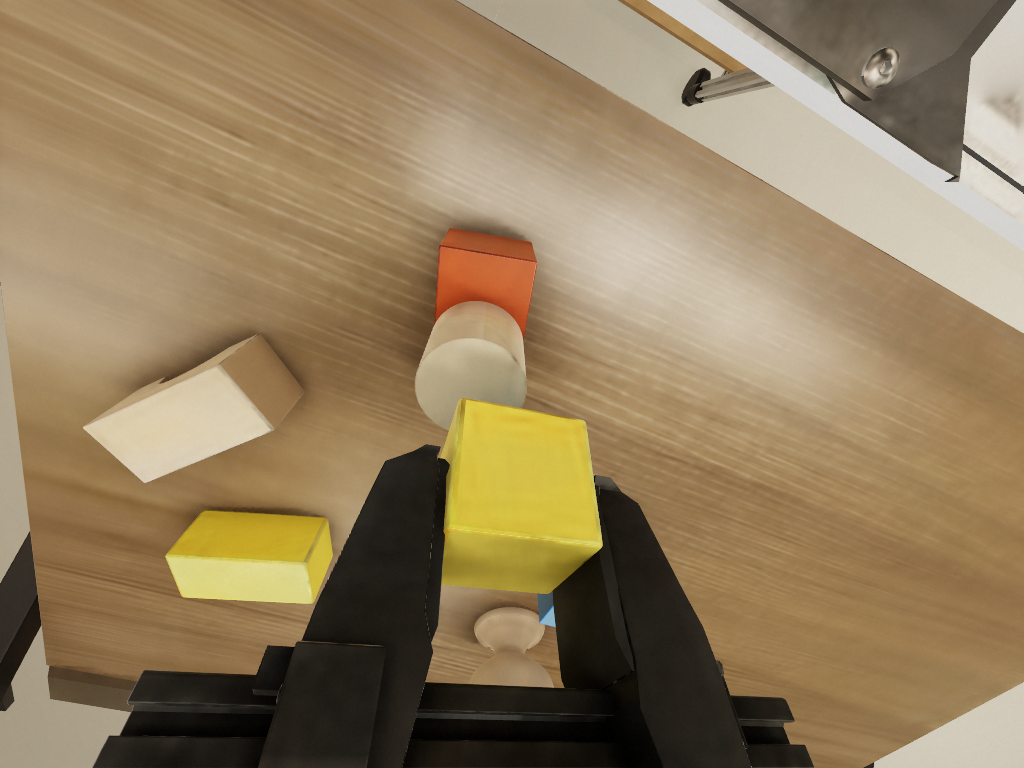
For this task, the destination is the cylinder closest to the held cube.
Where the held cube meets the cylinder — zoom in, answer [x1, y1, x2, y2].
[380, 280, 770, 670]
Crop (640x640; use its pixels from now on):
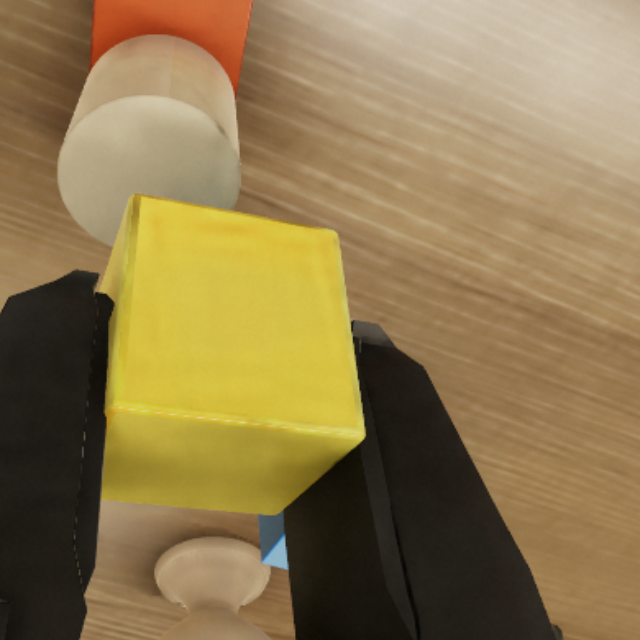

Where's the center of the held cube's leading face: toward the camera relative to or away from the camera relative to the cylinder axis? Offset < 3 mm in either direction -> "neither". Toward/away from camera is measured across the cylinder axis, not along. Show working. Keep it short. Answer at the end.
Leading end at (208, 269), cylinder at (149, 181)
Gap along the axis ≈ 14.3 mm
Pushed straight on, it lands at (207, 216)
Its miss has a component of 33.0 px away from the camera
Scale that way ≈ 5.22 px/mm
Offset = 33.0 / 5.22 = 6.3 mm
=> Away

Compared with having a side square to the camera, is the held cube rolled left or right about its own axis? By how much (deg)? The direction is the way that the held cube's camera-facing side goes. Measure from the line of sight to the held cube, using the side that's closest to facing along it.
Right, 16°

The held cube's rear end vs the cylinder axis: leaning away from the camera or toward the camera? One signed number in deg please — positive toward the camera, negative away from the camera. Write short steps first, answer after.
If it were straight, the held cube would be seen about 37° from end-on
It's seen about 55° from end-on
Its rear end leans 55 - 37 = 18° away from the camera, so its leading end points toward the camera
=> -18

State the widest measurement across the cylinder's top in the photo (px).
185 px

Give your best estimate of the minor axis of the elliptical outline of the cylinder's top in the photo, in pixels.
160 px

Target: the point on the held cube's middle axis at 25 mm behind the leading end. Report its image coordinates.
(208, 437)

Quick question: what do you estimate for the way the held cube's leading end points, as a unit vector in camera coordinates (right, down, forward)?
[0.00, -0.74, 0.68]

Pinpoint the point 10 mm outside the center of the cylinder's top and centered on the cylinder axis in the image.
(145, 214)

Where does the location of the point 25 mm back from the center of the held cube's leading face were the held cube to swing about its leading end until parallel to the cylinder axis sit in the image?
(210, 399)
